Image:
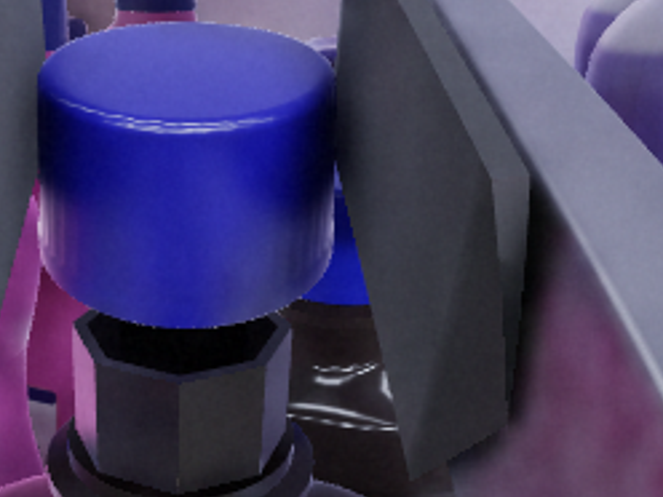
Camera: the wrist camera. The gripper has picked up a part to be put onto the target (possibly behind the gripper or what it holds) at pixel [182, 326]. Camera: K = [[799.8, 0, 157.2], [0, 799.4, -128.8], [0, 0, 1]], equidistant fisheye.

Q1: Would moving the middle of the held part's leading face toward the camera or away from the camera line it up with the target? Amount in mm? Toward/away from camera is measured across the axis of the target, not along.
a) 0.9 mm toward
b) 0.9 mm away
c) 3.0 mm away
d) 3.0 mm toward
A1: c
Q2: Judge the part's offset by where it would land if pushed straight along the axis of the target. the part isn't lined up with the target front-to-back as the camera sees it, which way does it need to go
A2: back, away from the camera
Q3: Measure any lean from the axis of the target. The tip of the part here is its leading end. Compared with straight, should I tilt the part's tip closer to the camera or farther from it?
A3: Closer to the camera.
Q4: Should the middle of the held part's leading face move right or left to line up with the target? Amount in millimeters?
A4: Left, 0.3 mm
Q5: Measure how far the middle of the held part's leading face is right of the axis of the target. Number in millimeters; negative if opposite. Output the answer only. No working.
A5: 0.3
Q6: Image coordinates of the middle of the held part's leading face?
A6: [186, 240]
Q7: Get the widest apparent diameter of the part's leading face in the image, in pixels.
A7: 292 px
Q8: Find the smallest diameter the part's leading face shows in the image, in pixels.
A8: 156 px
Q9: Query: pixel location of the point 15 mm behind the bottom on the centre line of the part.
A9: [187, 104]
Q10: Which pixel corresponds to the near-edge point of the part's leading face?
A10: [185, 330]
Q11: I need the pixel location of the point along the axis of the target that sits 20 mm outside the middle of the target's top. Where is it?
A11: [184, 151]
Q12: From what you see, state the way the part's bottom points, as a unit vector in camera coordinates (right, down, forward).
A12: [0.01, 0.99, 0.12]
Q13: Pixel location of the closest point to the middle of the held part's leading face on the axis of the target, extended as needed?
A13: [183, 229]
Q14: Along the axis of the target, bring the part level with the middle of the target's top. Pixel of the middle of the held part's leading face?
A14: [184, 339]
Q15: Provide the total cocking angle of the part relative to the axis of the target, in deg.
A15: 11°
